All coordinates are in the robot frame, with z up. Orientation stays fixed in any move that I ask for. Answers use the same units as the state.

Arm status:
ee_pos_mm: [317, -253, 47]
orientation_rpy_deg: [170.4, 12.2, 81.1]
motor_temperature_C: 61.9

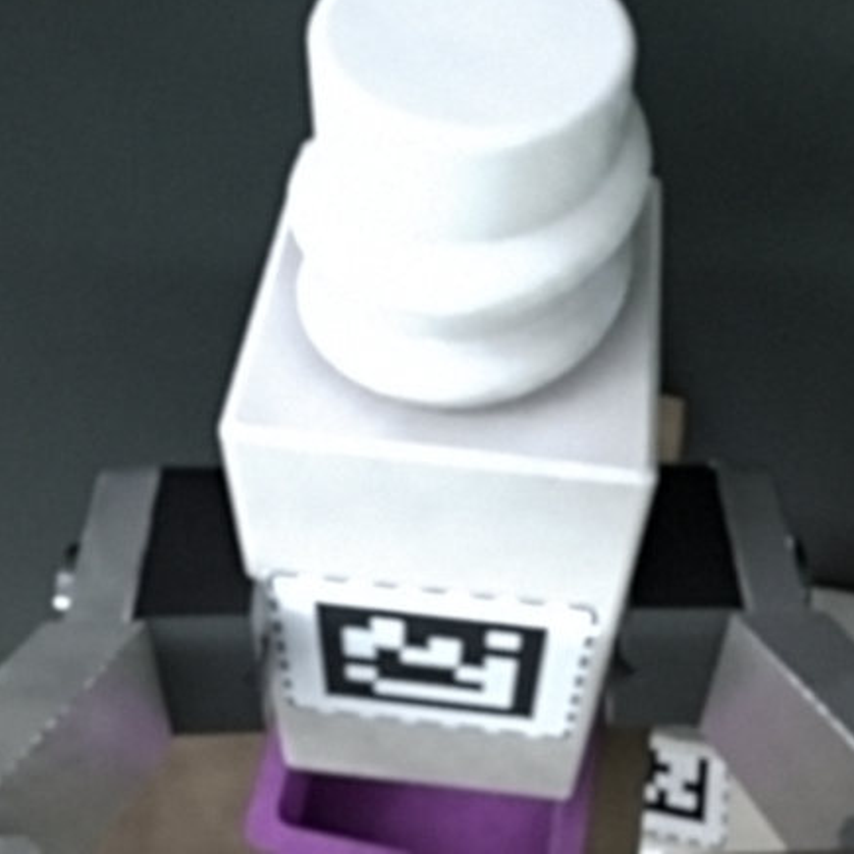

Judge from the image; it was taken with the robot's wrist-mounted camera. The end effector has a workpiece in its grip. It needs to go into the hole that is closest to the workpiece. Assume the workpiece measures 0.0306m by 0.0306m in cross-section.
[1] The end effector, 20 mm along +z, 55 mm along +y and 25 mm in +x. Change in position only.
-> [25, 55, 20]

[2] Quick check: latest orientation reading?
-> [170.4, 12.2, 81.1]
